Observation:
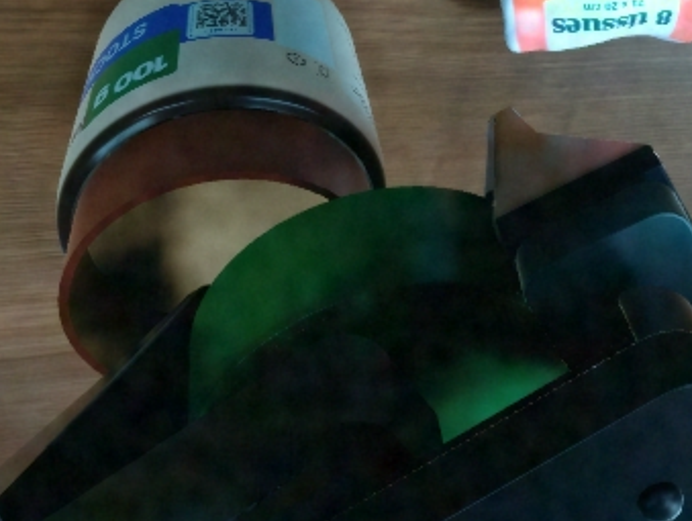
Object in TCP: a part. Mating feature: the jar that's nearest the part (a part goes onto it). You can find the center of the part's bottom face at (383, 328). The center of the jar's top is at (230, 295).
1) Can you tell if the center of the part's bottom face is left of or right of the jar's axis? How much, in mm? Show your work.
Leading end at (383, 328), jar at (230, 295)
Gap along the axis ≈ 12.9 mm
Pushed straight on, it lands at (373, 275)
Its miss has a component of 144.1 px right
Scale that way ≈ 5.37 px/mm
Offset = 144.1 / 5.37 = 26.8 mm
Final answer: 26.8 mm right
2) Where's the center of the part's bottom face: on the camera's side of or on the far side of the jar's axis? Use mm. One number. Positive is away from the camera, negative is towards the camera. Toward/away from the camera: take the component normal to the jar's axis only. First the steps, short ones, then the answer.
Leading end at (383, 328), jar at (230, 295)
Gap along the axis ≈ 12.9 mm
Pushed straight on, it lands at (373, 275)
Its miss has a component of 3.7 px away from the camera
Scale that way ≈ 3.73 px/mm
Offset = 3.7 / 3.73 = 1.0 mm
Final answer: 1.0
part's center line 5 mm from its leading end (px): (387, 351)
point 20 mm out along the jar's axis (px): (230, 387)
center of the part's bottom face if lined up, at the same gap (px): (230, 352)
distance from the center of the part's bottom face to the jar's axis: 26.8 mm
